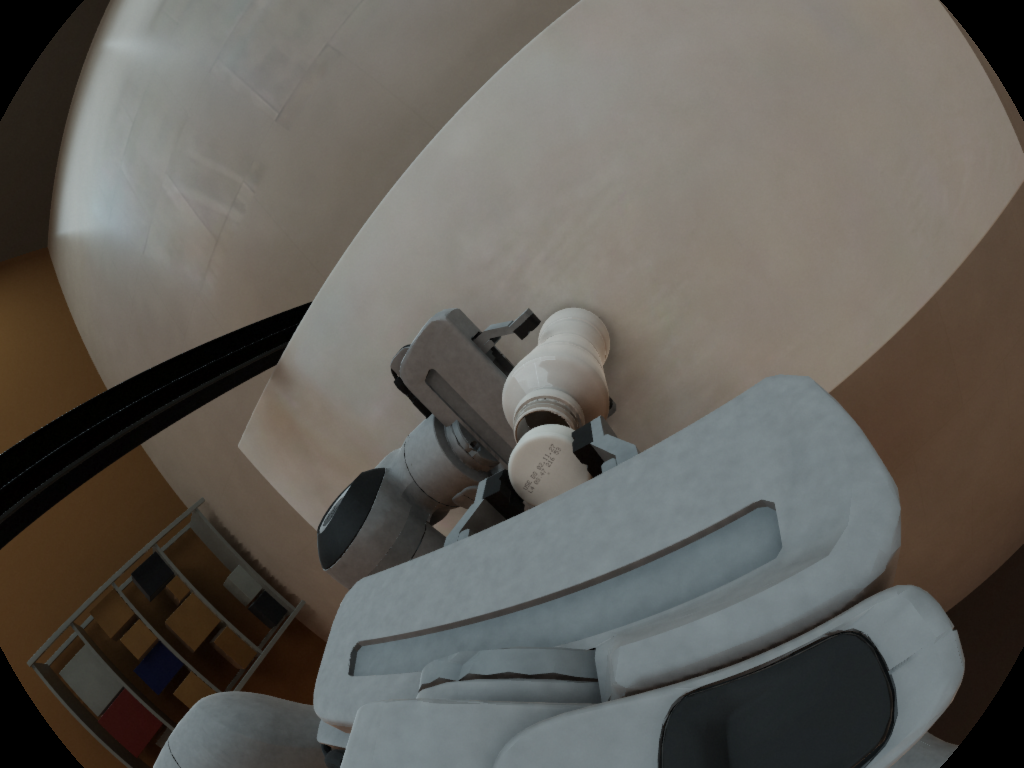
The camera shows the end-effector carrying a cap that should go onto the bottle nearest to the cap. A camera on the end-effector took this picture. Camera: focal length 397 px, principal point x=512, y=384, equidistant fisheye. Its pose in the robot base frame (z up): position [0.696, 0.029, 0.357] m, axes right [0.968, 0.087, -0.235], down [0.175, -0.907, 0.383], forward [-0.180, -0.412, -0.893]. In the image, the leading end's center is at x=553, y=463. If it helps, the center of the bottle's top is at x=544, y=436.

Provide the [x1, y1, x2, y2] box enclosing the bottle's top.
[513, 408, 575, 463]
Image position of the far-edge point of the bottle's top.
x=537, y=461
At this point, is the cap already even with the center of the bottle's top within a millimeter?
No
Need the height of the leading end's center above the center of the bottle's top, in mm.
24.8 mm
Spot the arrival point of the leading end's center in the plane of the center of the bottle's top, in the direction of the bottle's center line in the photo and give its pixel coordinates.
x=560, y=436
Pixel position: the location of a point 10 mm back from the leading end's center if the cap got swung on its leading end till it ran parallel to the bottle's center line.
x=550, y=475
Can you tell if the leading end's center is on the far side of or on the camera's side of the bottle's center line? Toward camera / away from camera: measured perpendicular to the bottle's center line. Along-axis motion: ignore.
Camera's side
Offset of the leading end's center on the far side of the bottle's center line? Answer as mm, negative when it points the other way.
-3.0
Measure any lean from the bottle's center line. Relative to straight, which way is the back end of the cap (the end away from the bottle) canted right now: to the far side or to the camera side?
Camera side
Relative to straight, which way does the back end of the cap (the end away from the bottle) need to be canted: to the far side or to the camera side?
Far side
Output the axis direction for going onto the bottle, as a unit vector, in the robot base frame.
[0.00, 0.00, -1.00]
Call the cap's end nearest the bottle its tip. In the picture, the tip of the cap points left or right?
right
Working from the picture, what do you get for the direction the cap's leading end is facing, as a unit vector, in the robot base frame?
[0.05, -0.18, -0.98]
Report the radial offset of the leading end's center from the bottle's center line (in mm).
8.8 mm
